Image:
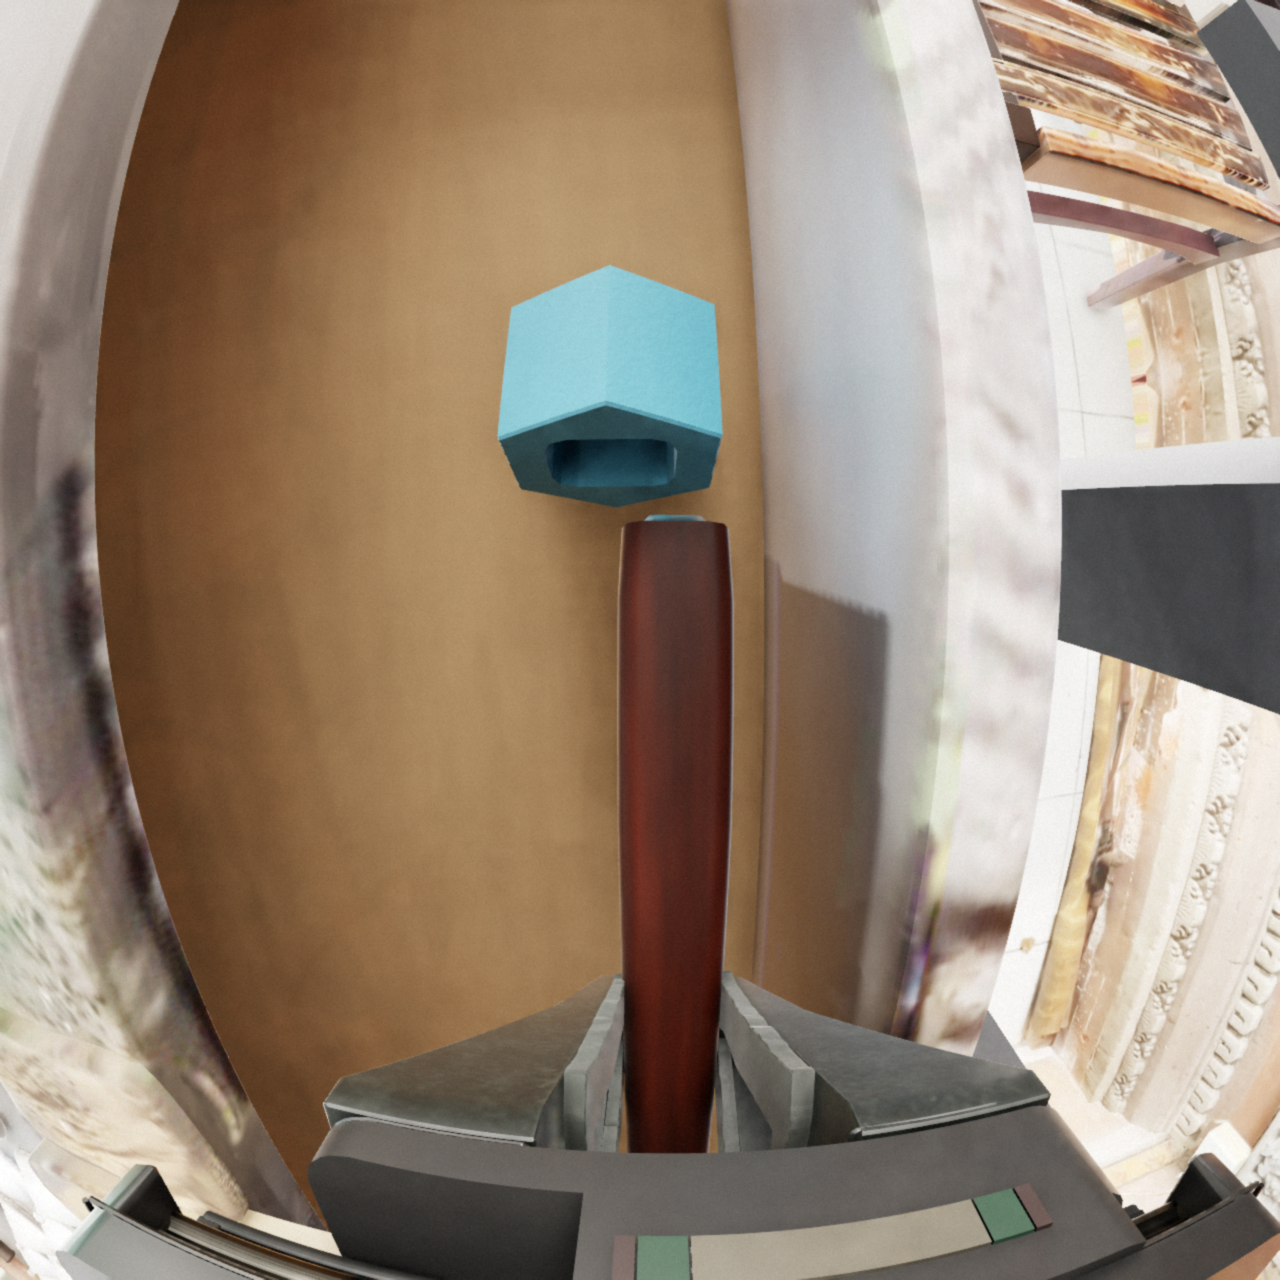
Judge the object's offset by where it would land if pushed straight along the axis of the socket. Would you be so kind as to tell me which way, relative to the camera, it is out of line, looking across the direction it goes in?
Away from the camera
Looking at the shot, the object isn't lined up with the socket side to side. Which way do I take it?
Left
